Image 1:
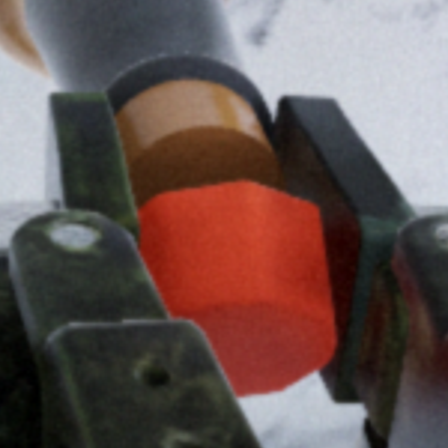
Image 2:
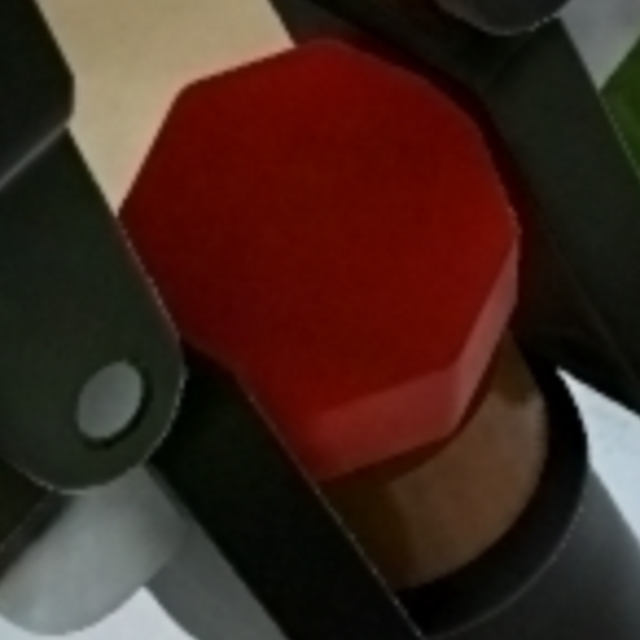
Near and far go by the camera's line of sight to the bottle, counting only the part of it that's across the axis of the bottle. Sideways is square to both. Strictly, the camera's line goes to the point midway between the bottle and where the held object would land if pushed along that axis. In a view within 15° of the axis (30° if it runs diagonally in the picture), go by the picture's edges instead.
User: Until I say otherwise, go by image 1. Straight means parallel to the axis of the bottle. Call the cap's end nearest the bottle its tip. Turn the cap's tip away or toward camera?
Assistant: away

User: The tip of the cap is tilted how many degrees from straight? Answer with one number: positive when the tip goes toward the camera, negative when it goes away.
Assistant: +23°

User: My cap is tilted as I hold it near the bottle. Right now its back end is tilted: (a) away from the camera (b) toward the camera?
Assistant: a

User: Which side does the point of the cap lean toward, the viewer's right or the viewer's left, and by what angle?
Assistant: The viewer's right, 11°

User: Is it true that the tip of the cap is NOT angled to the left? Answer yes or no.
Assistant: yes
